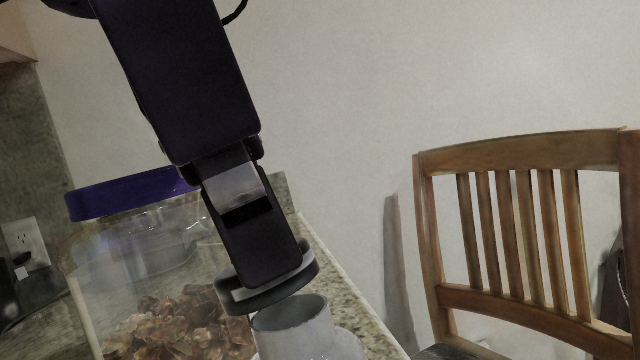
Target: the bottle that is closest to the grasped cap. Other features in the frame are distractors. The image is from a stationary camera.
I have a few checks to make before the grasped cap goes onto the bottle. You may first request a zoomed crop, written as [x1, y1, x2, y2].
[180, 180, 360, 360]
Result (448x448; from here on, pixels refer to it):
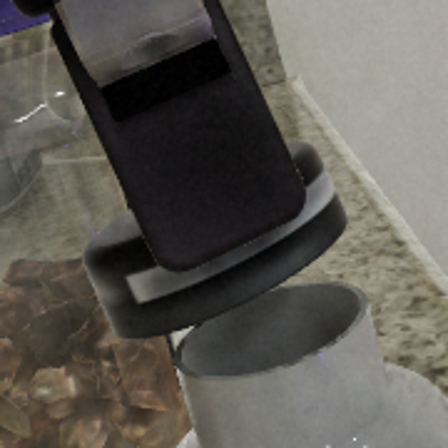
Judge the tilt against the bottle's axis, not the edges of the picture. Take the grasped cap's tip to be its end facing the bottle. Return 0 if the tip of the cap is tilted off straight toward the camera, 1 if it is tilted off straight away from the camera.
0
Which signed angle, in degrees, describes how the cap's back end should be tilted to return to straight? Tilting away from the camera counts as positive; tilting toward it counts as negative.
-5.6°
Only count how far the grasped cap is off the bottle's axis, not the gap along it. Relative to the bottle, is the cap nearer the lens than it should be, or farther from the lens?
Farther
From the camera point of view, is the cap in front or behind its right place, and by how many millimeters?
Behind, 2.3 mm
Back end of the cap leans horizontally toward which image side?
Left
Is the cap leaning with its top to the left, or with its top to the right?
Top to the left
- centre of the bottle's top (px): (271, 326)
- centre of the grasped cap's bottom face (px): (233, 272)
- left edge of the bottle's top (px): (172, 359)
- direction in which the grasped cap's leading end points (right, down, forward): [0.40, 0.91, 0.04]
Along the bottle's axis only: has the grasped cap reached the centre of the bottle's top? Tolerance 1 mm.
no
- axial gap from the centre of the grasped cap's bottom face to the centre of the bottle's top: 9.5 mm
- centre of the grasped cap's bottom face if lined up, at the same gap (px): (255, 270)
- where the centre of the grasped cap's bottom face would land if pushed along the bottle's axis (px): (249, 327)
